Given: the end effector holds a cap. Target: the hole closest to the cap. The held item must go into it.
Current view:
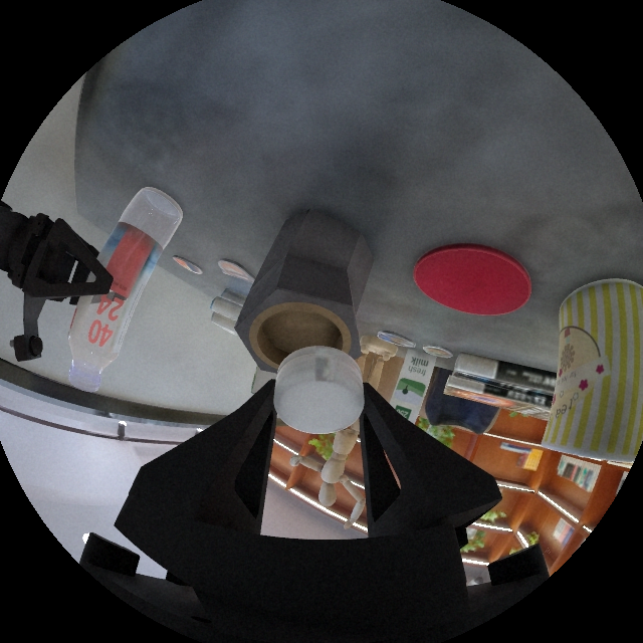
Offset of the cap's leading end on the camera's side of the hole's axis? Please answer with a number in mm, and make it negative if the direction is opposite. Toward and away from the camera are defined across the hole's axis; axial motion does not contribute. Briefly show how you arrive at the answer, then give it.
Leading end at (319, 379), hole at (299, 343)
Gap along the axis ≈ 18.0 mm
Pushed straight in, it lands at (319, 352)
Its miss has a component of 7.7 px farther from the camera
Scale that way ≈ 1.26 px/mm
Offset = 7.7 / 1.26 = 6.1 mm
=> -6.1

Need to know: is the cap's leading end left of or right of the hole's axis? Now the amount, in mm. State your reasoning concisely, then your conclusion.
Leading end at (319, 379), hole at (299, 343)
Gap along the axis ≈ 18.0 mm
Pushed straight in, it lands at (319, 352)
Its miss has a component of 20.5 px right
Scale that way ≈ 1.86 px/mm
Offset = 20.5 / 1.86 = 11.0 mm
=> right, 11.0 mm

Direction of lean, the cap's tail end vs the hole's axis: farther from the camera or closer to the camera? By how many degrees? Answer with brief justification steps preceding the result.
If it were straight, the cap would be seen about 55° from end-on
It's seen about 41° from end-on
Its tail end leans 55 - 41 = 14° closer to the camera, so its leading end points farther from the camera
=> closer, 14°

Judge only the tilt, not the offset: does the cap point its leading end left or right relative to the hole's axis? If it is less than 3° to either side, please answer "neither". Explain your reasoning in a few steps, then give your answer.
Leading end at (319, 379)
20 mm back along its center line: (318, 409)
If it were straight, that would be at (318, 415)
The difference has a component of 0.6 px left
At about 2.28 px/mm, that's 0.6 / 2.28 = 0.3 mm
Its tail end leans asin(0.3 / 20) = 1° that way, so its leading end points right
=> neither

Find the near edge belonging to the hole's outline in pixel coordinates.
(300, 309)

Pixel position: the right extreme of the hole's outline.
(342, 346)

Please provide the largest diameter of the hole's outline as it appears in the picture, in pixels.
86 px

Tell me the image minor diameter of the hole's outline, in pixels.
60 px

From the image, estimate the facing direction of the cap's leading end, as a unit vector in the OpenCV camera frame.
[0.00, -0.45, 0.89]
